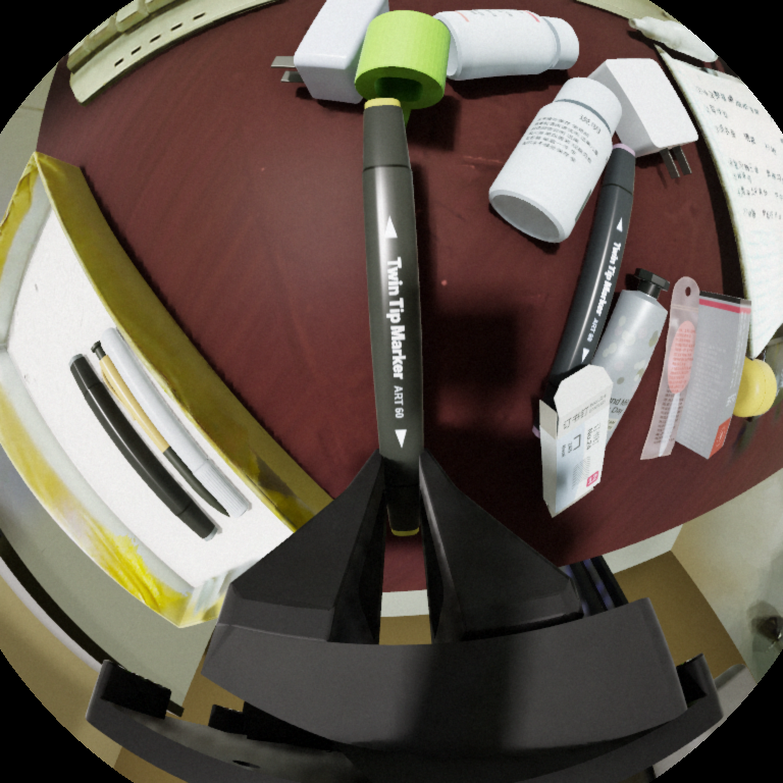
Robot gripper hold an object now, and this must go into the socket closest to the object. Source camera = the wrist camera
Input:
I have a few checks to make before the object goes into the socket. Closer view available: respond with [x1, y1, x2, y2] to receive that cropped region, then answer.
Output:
[290, 70, 490, 270]
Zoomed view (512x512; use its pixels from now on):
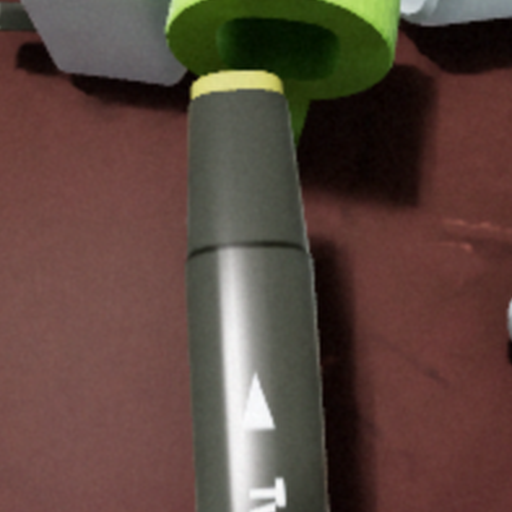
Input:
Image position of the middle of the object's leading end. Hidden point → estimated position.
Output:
(237, 90)
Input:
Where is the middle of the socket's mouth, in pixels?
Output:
(278, 49)
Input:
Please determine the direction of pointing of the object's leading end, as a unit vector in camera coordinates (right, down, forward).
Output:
[-0.06, -0.95, -0.32]
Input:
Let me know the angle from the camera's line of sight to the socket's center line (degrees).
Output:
56.9°
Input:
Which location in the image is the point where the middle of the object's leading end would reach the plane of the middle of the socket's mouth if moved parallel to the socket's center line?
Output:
(247, 33)
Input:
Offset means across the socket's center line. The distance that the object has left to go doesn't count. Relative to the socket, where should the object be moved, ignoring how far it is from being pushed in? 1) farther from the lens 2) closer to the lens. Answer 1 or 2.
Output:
1
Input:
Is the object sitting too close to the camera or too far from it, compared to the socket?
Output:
Too close
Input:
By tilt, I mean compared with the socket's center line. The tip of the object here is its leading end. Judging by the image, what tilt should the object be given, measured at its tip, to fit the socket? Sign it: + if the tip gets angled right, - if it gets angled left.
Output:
10.4°
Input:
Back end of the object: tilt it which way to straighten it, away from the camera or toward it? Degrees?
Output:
Away from the camera, 2.5°
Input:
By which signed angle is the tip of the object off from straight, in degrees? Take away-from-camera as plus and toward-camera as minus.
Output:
+2.5°
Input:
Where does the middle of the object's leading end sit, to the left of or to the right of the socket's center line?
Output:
Left
